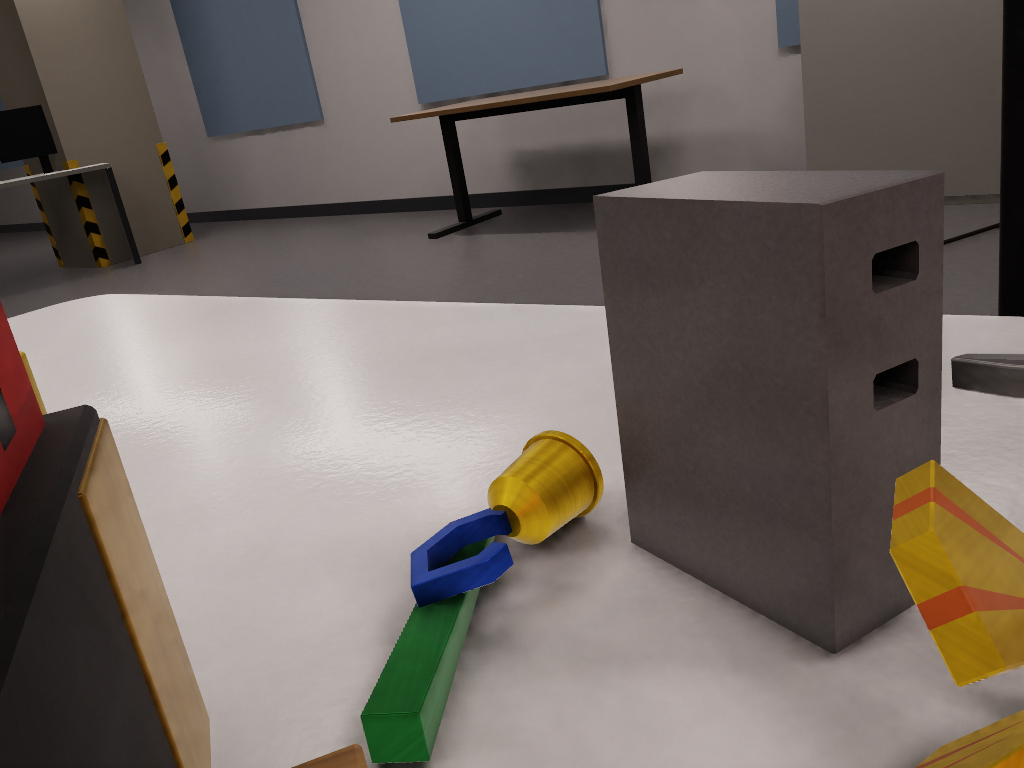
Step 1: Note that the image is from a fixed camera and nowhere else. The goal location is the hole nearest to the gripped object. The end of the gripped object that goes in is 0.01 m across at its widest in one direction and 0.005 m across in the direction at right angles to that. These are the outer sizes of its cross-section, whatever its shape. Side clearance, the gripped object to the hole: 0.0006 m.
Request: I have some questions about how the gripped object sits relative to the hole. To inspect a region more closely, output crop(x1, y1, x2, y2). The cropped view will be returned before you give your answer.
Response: crop(804, 220, 1024, 440)
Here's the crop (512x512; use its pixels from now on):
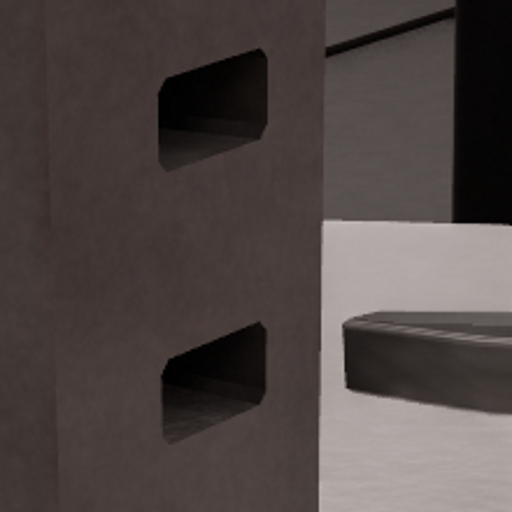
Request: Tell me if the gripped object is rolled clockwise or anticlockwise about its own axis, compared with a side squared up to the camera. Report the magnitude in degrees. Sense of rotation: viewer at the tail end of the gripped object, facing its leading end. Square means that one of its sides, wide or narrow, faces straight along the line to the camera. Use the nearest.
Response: Anticlockwise, 12 deg
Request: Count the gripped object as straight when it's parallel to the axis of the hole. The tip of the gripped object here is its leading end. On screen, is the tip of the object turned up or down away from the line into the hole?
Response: down
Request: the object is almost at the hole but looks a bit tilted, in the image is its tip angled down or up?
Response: its tip is angled down.
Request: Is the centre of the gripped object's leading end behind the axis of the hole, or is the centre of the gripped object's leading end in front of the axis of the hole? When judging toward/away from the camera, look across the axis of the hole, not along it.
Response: Behind
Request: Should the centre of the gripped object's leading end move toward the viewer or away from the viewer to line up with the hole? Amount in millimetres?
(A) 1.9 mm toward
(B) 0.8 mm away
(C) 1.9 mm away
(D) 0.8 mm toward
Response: A
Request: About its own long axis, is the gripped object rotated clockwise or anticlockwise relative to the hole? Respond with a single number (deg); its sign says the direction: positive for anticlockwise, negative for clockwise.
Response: -6
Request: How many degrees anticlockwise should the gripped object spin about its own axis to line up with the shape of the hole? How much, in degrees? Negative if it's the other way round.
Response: +6
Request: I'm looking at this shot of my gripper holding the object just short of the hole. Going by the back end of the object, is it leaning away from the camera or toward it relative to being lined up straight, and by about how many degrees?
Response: Toward the camera, 6°
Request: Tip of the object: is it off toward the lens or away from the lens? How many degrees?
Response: Away from the lens, 6°
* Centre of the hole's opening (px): [215, 382]
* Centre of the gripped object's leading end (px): [357, 351]
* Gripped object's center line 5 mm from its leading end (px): [427, 355]
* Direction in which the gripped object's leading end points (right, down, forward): [-0.44, -0.07, 0.89]
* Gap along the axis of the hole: 8.2 mm
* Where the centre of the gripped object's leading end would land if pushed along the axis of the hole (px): [245, 329]
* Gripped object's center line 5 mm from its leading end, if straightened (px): [430, 365]
